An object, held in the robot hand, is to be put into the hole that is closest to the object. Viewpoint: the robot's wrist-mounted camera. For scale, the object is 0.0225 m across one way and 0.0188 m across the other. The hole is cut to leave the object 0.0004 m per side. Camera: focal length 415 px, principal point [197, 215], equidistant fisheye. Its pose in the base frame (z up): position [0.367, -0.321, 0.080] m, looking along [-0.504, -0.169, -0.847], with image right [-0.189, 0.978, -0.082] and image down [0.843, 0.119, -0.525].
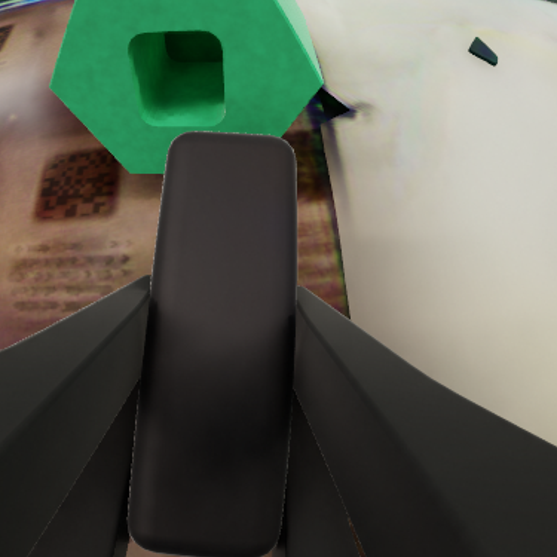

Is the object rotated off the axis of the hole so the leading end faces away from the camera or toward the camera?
Toward
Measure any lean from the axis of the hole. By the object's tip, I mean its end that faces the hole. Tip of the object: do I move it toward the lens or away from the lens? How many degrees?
Away from the lens, 20°
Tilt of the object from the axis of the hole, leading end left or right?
Left
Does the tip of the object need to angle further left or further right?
Further right
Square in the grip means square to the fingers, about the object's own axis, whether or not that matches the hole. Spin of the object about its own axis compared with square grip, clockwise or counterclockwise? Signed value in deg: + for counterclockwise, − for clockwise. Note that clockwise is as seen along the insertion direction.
0
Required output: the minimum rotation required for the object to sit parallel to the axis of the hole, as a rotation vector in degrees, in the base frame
[2, -21, 0]
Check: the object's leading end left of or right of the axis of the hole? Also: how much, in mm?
Right, 12.7 mm
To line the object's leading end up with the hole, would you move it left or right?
Left
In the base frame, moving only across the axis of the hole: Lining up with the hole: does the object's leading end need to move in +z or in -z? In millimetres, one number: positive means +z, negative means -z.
1.2
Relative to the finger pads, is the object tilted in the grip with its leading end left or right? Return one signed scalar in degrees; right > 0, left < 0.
0
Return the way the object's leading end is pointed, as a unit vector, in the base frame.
[-0.98, -0.09, 0.16]
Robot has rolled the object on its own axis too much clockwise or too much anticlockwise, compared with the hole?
clockwise
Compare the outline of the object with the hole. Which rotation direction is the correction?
Counterclockwise
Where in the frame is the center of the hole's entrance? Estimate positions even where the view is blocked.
[177, 81]
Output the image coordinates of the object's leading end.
[231, 161]
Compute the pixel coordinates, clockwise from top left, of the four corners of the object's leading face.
[174, 122], [292, 129], [274, 191], [184, 186]
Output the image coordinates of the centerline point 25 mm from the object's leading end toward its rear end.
[221, 315]
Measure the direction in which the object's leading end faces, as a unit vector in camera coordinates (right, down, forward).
[0.08, -0.92, 0.38]
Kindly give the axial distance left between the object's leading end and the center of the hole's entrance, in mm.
25.0 mm
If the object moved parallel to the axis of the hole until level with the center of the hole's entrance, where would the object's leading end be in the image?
[238, 87]
